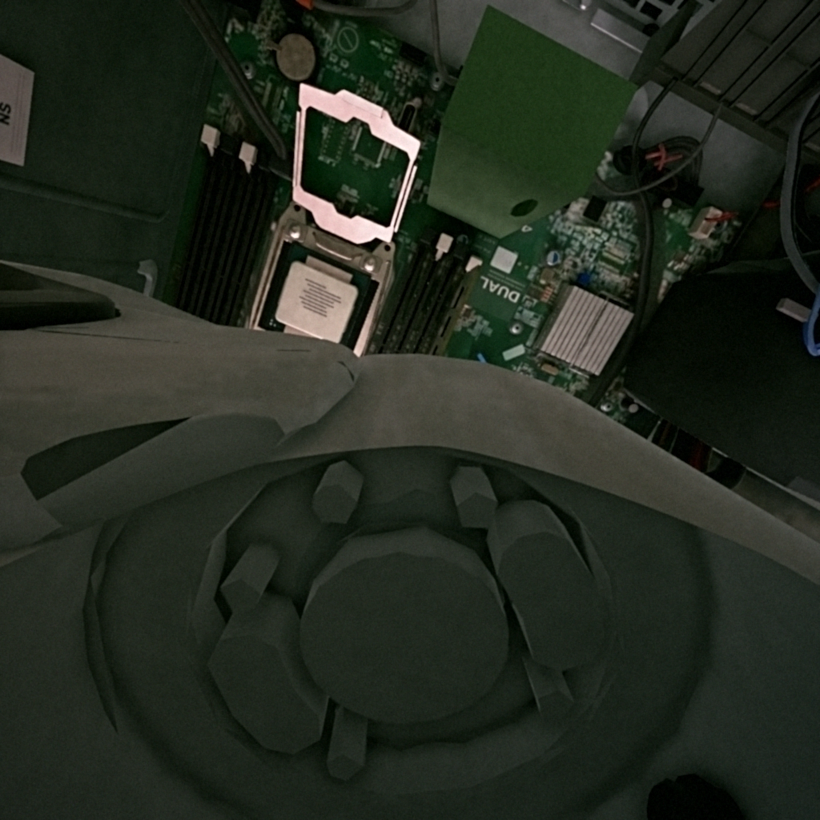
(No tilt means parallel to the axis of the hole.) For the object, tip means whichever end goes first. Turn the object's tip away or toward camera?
toward
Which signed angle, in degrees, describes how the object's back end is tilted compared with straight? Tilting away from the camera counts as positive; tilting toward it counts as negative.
-5.7°
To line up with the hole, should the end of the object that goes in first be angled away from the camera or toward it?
toward
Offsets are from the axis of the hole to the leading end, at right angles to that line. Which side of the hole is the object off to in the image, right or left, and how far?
Left, 8 mm
